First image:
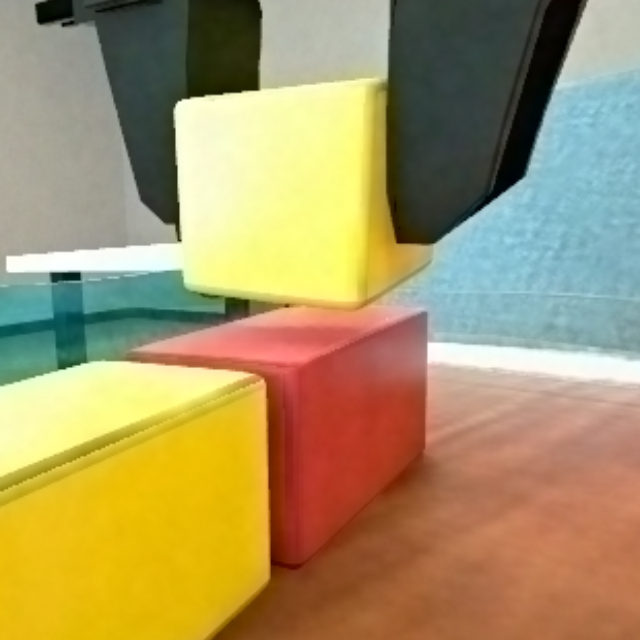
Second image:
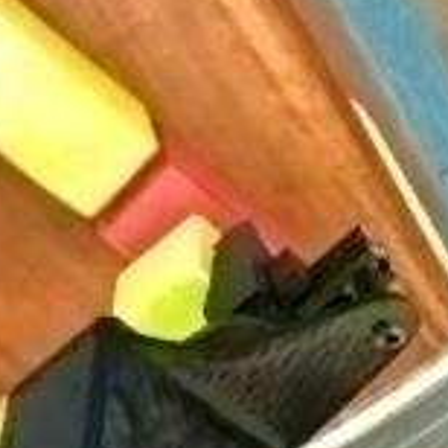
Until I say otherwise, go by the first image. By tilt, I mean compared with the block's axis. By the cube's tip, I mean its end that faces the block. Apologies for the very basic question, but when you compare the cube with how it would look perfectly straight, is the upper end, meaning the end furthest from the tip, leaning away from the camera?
No
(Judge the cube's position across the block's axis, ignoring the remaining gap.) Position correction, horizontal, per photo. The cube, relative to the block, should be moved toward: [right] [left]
Left
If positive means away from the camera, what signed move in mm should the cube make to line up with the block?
+7.1 mm
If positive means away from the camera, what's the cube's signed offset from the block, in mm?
-7.1 mm
